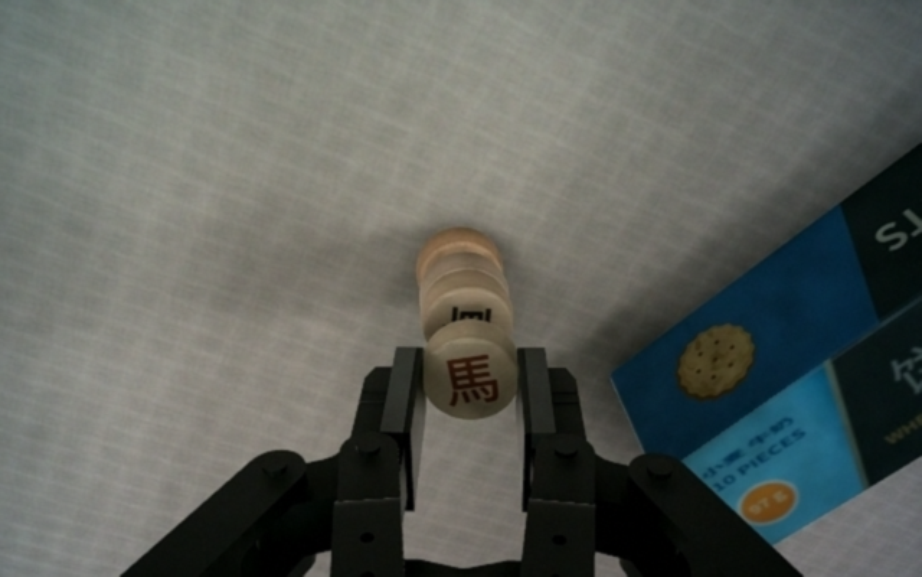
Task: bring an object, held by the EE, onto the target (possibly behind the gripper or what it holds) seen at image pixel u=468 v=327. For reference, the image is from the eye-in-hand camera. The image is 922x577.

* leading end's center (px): (471,358)
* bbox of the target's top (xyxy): [422, 288, 513, 364]
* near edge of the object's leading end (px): (465,317)
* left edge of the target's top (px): (423,334)
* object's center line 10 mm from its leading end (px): (470,380)
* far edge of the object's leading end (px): (476,397)
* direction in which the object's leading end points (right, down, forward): [0.02, -0.47, 0.88]
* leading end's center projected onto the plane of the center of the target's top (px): (467,334)

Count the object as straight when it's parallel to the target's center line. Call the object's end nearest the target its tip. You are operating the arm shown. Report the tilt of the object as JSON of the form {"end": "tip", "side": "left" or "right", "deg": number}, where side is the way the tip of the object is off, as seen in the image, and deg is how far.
{"end": "tip", "side": "right", "deg": 5}

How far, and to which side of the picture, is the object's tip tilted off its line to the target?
5° to the right

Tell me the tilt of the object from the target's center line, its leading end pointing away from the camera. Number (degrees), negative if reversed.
4

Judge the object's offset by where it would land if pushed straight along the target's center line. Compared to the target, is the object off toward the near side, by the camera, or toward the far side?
Toward the far side, 2.3 mm.

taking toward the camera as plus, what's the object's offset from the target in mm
-2.3 mm
